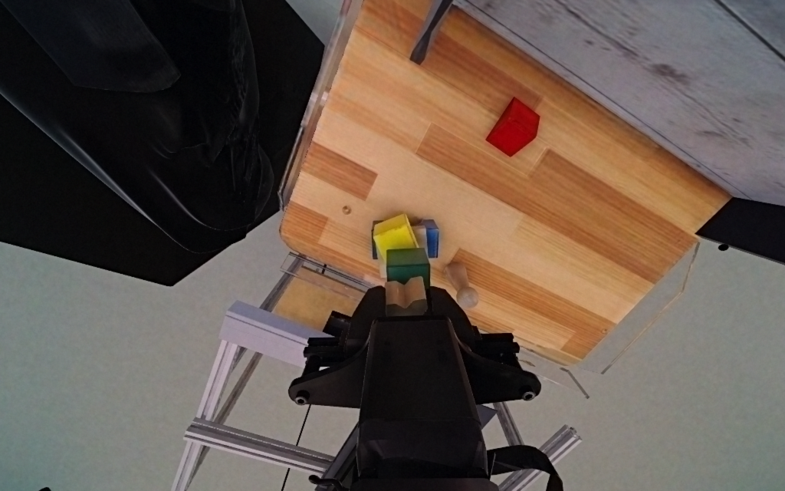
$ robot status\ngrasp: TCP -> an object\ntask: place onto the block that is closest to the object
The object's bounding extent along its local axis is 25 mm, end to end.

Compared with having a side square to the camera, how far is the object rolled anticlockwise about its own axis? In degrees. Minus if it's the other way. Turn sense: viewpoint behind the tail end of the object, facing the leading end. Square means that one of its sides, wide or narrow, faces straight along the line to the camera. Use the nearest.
7
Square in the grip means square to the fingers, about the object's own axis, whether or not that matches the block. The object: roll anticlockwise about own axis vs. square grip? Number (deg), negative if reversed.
9
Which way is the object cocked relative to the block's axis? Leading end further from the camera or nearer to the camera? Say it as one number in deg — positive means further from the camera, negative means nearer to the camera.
-1
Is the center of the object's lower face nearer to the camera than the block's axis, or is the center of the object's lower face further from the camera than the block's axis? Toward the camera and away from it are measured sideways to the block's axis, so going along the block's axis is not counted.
further
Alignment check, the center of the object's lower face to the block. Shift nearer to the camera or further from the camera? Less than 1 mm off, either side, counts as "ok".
nearer
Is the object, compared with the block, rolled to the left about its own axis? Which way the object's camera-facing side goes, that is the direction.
yes
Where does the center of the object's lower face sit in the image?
(406, 294)
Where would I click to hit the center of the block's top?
(408, 284)
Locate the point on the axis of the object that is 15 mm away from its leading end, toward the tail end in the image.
(407, 308)
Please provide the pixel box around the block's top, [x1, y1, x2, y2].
[386, 264, 430, 303]
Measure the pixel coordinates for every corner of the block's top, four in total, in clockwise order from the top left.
(386, 266), (430, 264), (430, 301), (388, 303)
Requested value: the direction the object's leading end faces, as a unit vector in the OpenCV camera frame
[0.01, -0.40, 0.92]
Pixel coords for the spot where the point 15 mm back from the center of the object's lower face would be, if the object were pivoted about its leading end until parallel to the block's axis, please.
(408, 308)
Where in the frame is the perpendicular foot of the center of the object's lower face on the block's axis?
(409, 290)
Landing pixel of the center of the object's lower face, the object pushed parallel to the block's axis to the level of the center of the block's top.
(405, 288)
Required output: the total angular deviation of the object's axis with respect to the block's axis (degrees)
2
